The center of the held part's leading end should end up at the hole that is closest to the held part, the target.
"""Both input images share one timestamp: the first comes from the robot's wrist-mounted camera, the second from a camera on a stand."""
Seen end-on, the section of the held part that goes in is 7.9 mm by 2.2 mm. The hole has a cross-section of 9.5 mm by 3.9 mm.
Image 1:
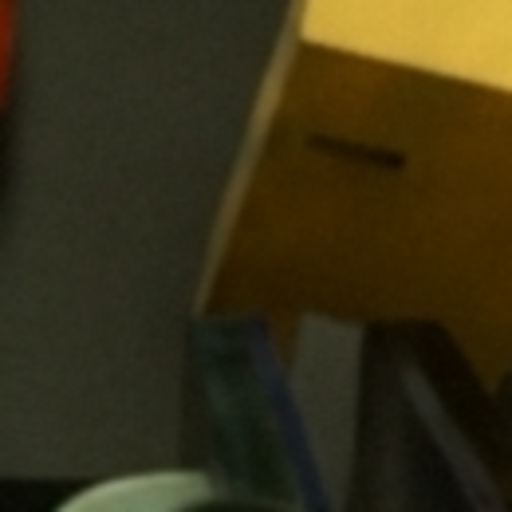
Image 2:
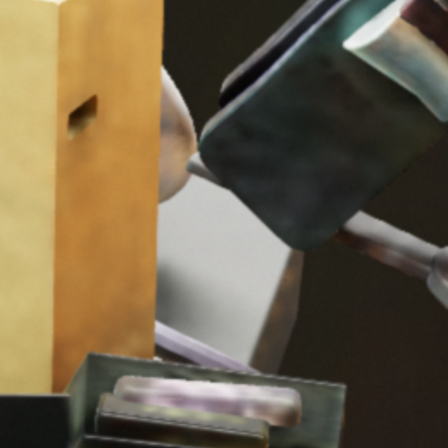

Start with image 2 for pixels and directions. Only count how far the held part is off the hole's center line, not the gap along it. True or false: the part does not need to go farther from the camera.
True

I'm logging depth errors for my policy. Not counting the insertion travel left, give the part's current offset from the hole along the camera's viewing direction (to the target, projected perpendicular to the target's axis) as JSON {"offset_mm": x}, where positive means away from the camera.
{"offset_mm": 3}

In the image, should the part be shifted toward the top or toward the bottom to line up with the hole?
Toward the top

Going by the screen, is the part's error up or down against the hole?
The error is down on the screen.

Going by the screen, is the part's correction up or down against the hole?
The correction is up on the screen.

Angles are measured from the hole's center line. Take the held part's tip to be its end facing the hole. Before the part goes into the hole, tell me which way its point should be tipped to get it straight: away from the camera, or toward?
Away

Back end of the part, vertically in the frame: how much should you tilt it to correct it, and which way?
14.5°, up

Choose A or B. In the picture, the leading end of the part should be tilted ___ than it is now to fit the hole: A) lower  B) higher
A

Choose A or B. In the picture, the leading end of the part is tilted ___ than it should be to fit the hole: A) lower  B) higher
B
